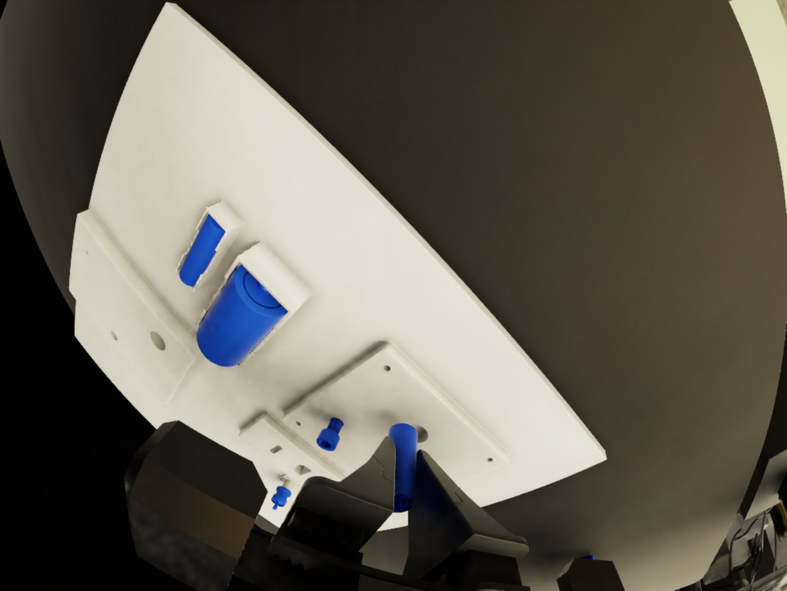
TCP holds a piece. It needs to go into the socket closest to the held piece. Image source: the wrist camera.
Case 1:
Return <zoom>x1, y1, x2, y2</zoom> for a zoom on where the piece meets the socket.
<zoom>310, 380, 490, 560</zoom>
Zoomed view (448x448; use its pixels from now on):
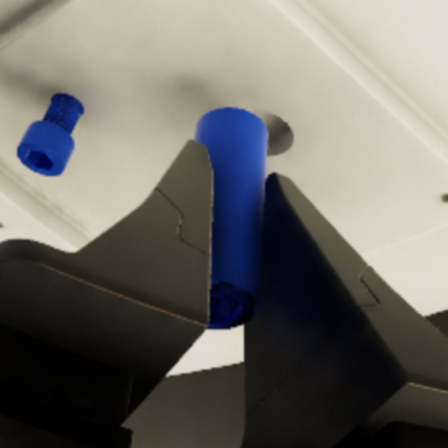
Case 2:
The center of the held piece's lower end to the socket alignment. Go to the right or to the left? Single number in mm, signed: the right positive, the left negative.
6.0
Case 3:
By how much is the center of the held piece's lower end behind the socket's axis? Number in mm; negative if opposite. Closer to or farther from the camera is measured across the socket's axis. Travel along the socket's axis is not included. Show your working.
Leading end at [231, 132], socket at [258, 133]
Gap along the axis ≈ 11.5 mm
Pushed straight in, it lands at [242, 95]
Its miss has a component of 32.5 px toward the viewer
Scale that way ≈ 2.69 px/mm
Offset = 32.5 / 2.69 = 12.1 mm
=> -12.1
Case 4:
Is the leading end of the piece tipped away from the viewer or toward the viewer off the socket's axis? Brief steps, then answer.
If it were straight, the piece would be seen about 51° from end-on
It's seen about 43° from end-on
Its tail end leans 51 - 43 = 8° toward the viewer, so its leading end points away from the viewer
=> away
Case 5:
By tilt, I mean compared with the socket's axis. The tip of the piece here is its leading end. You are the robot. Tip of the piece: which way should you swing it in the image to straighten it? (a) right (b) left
a
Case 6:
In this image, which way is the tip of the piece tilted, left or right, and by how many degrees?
Left, 8 degrees
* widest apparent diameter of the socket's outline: 72 px
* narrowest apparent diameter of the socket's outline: 44 px
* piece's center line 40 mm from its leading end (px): [216, 272]
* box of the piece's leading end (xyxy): [195, 105, 267, 158]
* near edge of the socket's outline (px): [264, 111]
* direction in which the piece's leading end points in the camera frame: [0.09, -0.36, 0.93]
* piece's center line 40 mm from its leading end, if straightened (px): [184, 281]
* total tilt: 11 degrees
